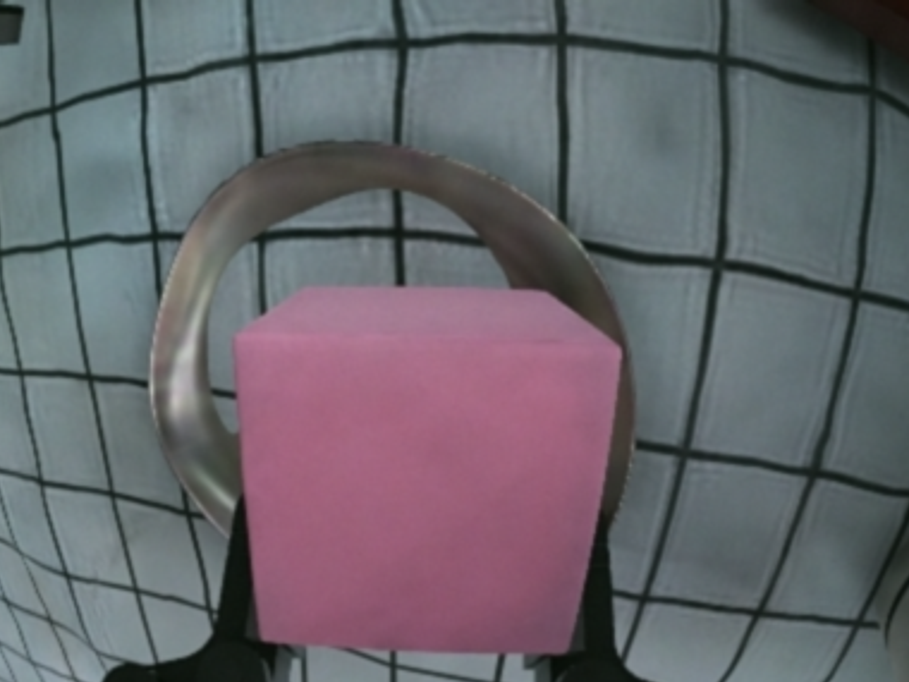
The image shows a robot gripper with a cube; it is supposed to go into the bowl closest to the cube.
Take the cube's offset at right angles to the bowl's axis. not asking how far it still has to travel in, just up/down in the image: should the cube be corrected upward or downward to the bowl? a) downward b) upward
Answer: a
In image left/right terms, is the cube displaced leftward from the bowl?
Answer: No
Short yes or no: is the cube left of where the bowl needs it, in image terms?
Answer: No
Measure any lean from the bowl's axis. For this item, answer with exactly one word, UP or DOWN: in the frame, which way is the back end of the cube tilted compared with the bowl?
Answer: UP
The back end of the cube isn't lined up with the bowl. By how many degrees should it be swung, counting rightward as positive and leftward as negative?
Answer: -13.1°
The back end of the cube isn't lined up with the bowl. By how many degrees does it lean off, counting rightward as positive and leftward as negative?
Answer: +13.1°
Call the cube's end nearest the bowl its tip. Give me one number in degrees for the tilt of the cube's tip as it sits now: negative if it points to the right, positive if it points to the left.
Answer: +13.1°
